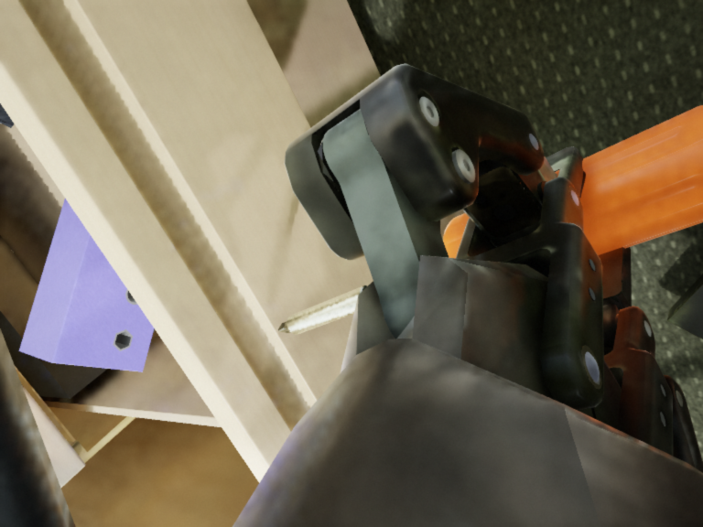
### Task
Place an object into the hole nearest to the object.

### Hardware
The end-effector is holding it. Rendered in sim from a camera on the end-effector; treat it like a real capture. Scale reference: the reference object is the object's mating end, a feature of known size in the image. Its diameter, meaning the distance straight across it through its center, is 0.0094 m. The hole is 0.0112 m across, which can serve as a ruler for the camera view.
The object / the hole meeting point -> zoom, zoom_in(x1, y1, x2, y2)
zoom_in(40, 130, 360, 450)
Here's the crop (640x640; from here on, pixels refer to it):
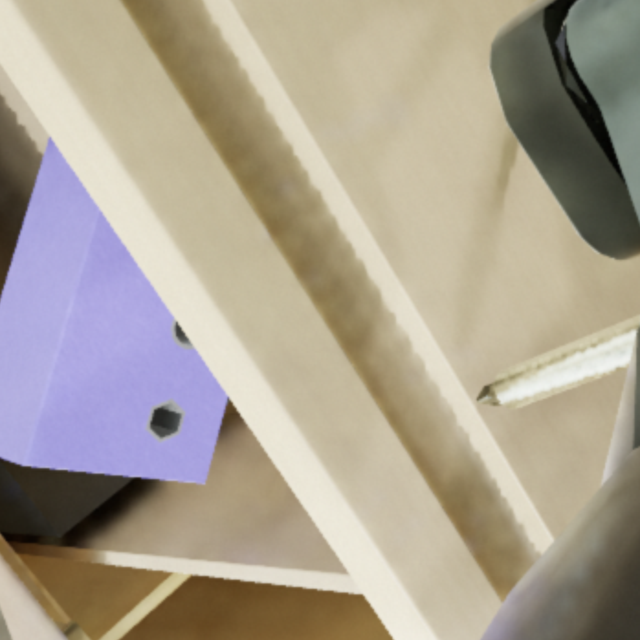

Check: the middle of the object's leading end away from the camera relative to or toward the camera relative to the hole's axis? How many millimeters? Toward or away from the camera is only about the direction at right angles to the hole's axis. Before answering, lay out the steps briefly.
Leading end at (477, 401), hole at (191, 327)
Gap along the axis ≈ 126.7 mm
Pushed straight in, it lands at (168, 339)
Its miss has a component of 18.8 px toward the camera
Scale that way ≈ 2.9 px/mm
Offset = 18.8 / 2.9 = 6.5 mm
So: toward, 6.5 mm

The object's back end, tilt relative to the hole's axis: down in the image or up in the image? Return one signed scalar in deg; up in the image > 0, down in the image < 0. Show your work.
Leading end at (477, 401)
30 mm back along its center line: (564, 367)
If it were straight, that would be at (577, 421)
The difference has a component of 50.9 px up in the image
At about 4.54 px/mm, that's 50.9 / 4.54 = 11.2 mm
Its back end leans asin(11.2 / 30) = 22° that way, so its leading end points down in the image
So: +22

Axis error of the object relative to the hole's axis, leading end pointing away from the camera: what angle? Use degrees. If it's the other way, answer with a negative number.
+10
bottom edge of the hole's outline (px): (186, 344)
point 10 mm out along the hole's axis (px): (210, 330)
